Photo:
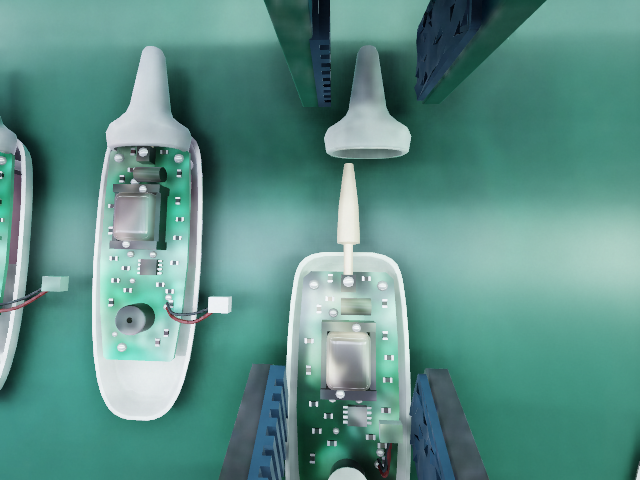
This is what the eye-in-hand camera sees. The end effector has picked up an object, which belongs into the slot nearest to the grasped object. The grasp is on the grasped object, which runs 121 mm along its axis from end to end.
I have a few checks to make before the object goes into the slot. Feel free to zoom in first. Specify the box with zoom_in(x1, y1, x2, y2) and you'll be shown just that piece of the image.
zoom_in(220, 70, 420, 270)
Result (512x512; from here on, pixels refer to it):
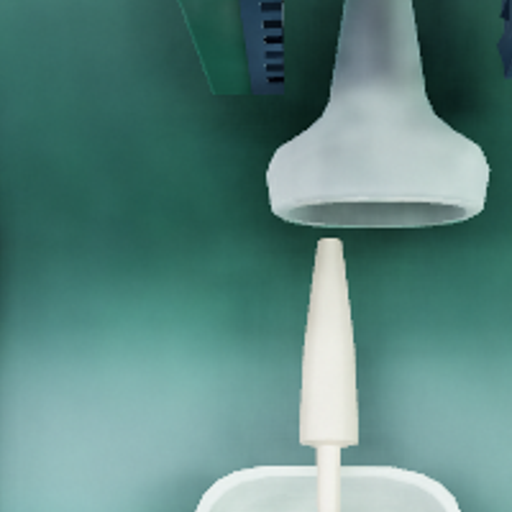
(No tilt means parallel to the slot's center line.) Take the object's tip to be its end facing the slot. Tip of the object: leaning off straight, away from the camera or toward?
Away
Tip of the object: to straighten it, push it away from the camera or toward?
Toward
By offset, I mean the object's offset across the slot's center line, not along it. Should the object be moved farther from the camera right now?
Yes
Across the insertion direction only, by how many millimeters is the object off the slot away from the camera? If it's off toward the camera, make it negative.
-2.8 mm
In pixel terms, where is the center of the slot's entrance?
(376, 212)
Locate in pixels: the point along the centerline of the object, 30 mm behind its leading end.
(328, 489)
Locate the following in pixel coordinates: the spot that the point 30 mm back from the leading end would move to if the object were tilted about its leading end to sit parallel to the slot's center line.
(327, 490)
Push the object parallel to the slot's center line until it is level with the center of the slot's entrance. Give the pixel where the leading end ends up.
(329, 206)
